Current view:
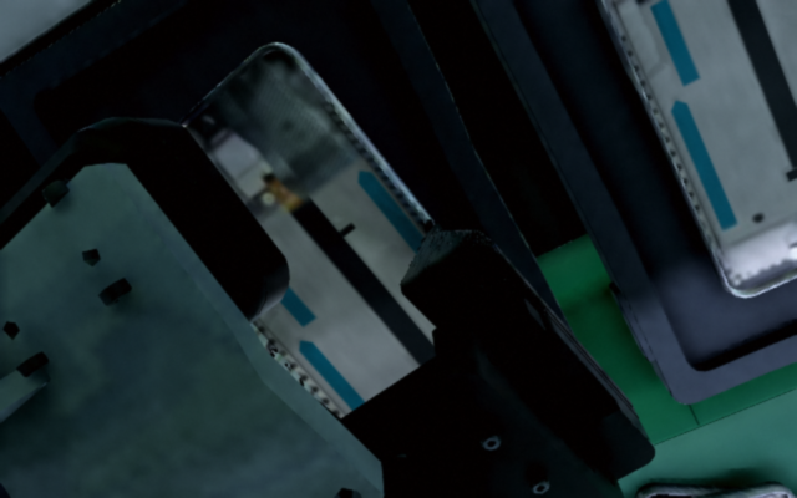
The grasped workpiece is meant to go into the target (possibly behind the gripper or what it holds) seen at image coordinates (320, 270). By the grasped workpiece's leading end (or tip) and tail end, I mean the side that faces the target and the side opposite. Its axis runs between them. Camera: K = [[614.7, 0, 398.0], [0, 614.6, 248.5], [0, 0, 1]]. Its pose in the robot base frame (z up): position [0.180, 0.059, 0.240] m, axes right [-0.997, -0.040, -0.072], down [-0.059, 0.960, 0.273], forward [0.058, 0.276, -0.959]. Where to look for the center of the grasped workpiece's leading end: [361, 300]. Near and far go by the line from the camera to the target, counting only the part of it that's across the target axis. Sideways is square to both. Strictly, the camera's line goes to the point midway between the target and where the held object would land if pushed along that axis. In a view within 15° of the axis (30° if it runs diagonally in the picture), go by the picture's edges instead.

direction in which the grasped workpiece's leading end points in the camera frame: [0.10, -0.32, 0.94]

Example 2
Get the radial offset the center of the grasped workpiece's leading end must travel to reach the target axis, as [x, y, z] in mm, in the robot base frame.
[22.3, 2.9, 0.0]
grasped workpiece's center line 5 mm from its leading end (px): [359, 305]
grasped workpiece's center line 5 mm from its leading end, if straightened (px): [359, 305]
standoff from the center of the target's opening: 38.7 mm

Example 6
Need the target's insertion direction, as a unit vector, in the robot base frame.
[0.00, 0.00, -1.00]

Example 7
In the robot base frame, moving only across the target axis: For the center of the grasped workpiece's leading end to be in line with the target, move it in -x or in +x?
+x

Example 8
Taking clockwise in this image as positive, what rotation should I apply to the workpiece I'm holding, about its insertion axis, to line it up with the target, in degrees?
+10°

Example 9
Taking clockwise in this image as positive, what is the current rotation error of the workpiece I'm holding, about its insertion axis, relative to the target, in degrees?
-10°

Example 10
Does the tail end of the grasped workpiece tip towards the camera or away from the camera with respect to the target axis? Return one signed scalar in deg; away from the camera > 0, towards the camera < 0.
4

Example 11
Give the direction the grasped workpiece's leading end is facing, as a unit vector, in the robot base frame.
[-0.03, -0.06, -1.00]

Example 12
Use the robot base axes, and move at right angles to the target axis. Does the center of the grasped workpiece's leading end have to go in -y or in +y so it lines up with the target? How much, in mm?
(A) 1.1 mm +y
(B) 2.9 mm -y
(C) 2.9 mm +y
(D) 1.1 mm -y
C

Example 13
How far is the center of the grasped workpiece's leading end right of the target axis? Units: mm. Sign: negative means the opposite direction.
19.2

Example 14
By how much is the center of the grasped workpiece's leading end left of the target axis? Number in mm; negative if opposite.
-19.2

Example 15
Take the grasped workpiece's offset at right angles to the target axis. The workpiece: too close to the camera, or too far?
Too close

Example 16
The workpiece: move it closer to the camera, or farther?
Farther
